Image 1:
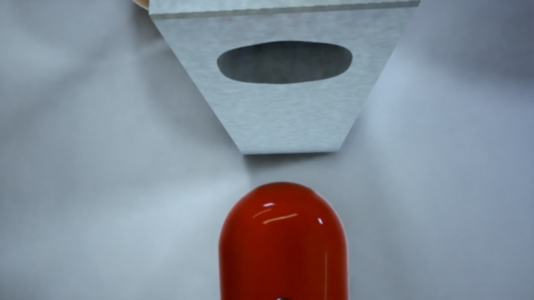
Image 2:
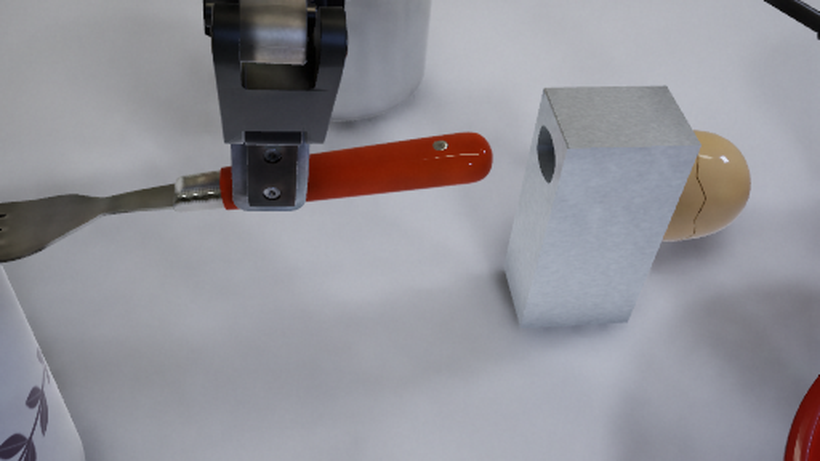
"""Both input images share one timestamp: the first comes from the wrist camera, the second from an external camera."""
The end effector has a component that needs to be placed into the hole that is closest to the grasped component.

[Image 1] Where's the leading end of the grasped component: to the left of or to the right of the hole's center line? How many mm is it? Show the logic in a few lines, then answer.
Leading end at (279, 181), hole at (284, 65)
Gap along the axis ≈ 17.4 mm
Pushed straight in, it lands at (277, 66)
Its miss has a component of 7.3 px left
Scale that way ≈ 6.68 px/mm
Offset = 7.3 / 6.68 = 1.1 mm
So: Left, 1.1 mm
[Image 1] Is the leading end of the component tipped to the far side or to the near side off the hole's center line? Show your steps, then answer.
If it were straight, the component would be seen about 83° from end-on
It's seen about 91° from end-on
Its tail end leans 91 - 83 = 8° to the far side, so its leading end points to the near side
So: Near side
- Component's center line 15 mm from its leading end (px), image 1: (284, 289)
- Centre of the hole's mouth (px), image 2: (545, 154)
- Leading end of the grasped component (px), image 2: (492, 154)
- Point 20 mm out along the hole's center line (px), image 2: (485, 155)
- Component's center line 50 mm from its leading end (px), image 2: (337, 175)
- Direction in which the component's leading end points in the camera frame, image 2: [0.99, -0.14, 0.05]
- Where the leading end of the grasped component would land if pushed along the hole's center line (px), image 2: (544, 152)
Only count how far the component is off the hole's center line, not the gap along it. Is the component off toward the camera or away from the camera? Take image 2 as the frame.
away from the camera
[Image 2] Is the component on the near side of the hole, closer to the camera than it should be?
No
